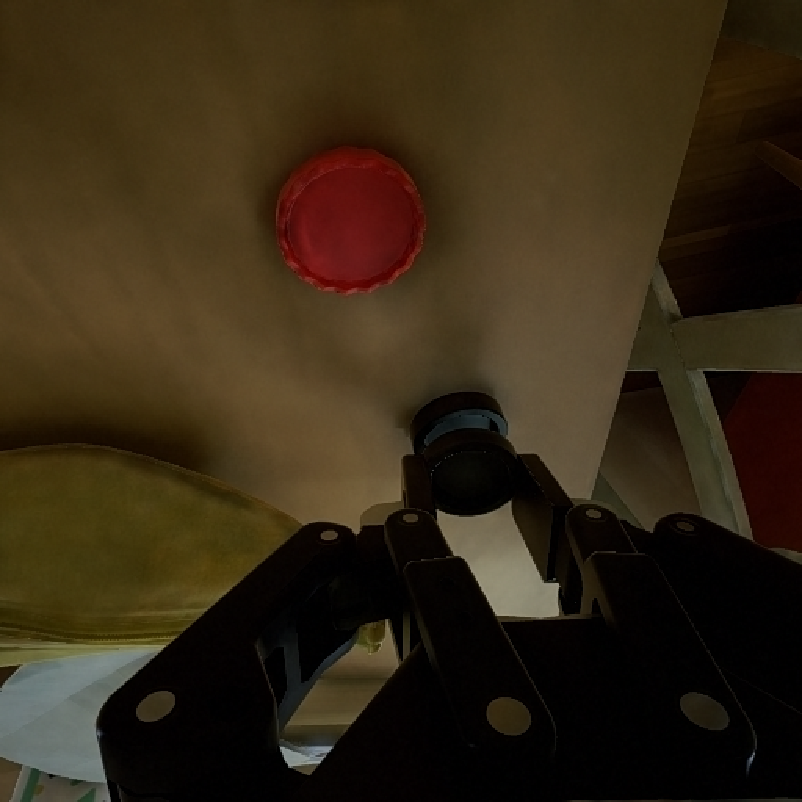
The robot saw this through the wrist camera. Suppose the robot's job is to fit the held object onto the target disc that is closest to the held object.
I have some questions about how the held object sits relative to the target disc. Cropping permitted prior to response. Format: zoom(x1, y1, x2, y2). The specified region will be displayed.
zoom(390, 370, 570, 550)
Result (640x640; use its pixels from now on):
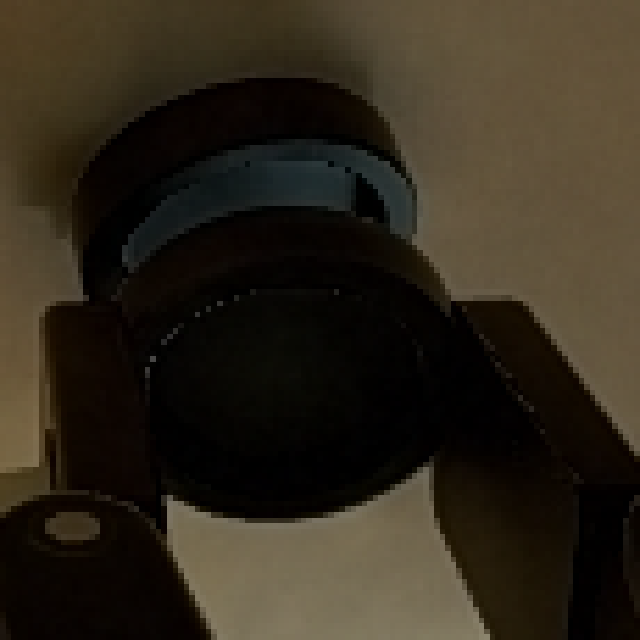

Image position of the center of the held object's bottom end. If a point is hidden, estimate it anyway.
[276, 340]

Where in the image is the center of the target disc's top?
[252, 252]

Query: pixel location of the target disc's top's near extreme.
[218, 147]

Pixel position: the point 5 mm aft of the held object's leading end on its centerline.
[282, 379]

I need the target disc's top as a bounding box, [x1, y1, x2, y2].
[83, 136, 420, 355]

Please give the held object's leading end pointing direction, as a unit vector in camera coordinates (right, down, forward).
[-0.01, -0.58, 0.82]

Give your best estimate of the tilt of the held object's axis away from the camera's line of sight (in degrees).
43

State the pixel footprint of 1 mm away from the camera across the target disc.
6.5

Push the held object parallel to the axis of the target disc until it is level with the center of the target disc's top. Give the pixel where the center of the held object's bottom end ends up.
[254, 273]

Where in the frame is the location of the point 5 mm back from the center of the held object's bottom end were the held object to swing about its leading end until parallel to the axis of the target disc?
[291, 386]

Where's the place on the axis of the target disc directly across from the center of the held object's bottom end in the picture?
[274, 320]

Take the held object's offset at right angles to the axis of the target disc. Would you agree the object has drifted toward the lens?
No

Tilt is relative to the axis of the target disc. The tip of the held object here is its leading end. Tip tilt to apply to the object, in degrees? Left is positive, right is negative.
+6°

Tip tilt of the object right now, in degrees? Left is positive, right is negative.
-6°

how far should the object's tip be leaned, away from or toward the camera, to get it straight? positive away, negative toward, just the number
-15°
